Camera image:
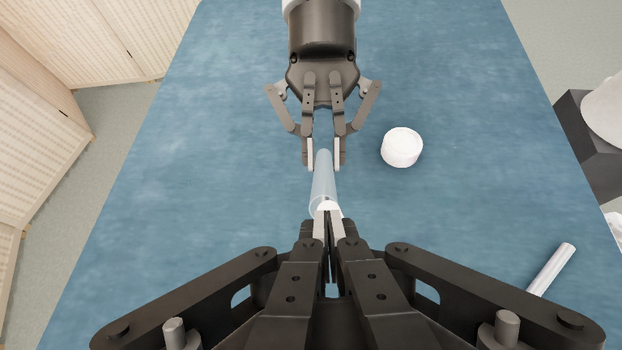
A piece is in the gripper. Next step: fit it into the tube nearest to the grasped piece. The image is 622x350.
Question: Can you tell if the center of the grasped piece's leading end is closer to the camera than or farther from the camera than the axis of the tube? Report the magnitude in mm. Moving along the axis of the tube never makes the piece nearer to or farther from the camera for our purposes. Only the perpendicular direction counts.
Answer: 3.1 mm closer
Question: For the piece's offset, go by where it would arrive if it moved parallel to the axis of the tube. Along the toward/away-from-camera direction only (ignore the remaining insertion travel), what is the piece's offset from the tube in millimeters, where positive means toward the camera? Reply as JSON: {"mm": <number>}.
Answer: {"mm": 3.1}
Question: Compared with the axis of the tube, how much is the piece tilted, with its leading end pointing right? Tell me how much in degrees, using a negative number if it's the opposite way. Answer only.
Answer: 0
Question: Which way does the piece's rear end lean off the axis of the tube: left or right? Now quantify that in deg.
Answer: 0°
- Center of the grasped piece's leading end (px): [328, 210]
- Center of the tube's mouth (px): [323, 209]
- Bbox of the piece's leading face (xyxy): [317, 199, 340, 221]
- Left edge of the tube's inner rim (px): [310, 209]
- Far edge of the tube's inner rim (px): [324, 221]
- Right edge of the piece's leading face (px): [340, 210]
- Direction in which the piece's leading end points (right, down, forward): [0.04, -0.28, 0.96]
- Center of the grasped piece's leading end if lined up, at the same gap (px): [323, 215]
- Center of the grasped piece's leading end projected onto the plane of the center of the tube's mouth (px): [328, 204]
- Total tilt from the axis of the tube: 2°
